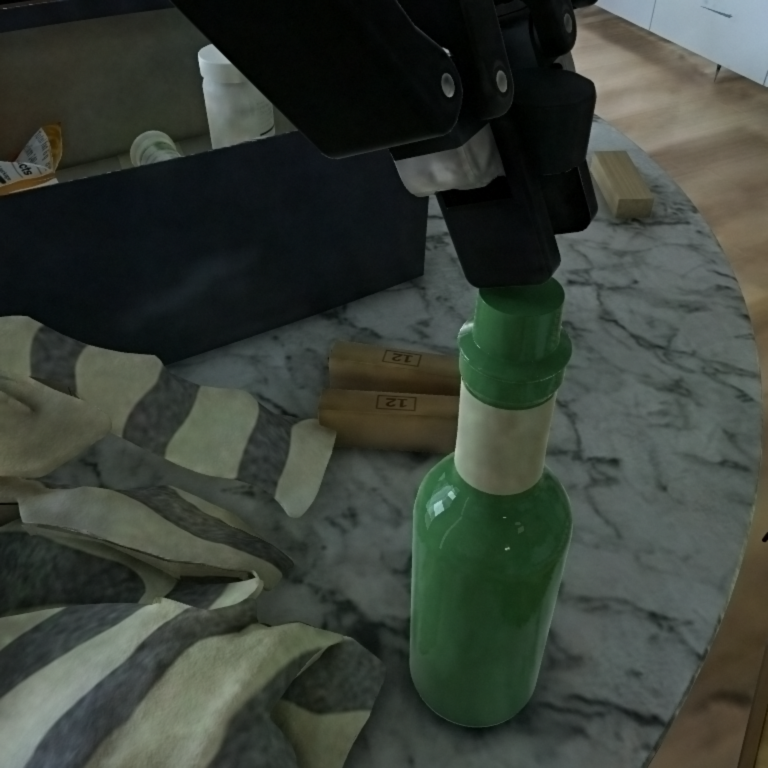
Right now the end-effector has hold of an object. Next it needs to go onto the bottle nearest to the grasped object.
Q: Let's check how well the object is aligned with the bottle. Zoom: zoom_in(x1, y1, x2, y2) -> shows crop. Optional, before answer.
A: zoom_in(300, 0, 700, 400)
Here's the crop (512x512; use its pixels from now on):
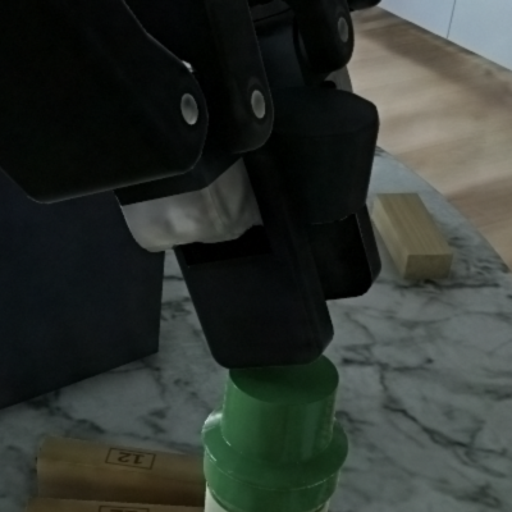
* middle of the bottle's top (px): (283, 372)
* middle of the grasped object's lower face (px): (298, 195)
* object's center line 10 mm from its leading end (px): (305, 138)
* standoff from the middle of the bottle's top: 29.1 mm
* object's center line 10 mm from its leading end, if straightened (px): (306, 138)
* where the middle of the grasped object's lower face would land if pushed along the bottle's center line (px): (280, 339)
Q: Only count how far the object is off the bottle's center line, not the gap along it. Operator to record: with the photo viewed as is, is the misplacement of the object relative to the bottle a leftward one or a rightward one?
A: Leftward
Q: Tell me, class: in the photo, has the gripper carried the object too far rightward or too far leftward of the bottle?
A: It has carried it too far leftward.
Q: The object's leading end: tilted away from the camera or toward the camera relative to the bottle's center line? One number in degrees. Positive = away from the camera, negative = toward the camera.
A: 0
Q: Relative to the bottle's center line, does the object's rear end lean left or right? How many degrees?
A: left, 1 degree
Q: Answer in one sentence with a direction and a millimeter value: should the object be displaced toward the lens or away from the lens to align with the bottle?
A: It should be displaced 10.6 mm toward the lens.
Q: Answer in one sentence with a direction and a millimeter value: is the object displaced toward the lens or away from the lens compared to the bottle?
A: It is displaced 10.6 mm away from the lens.
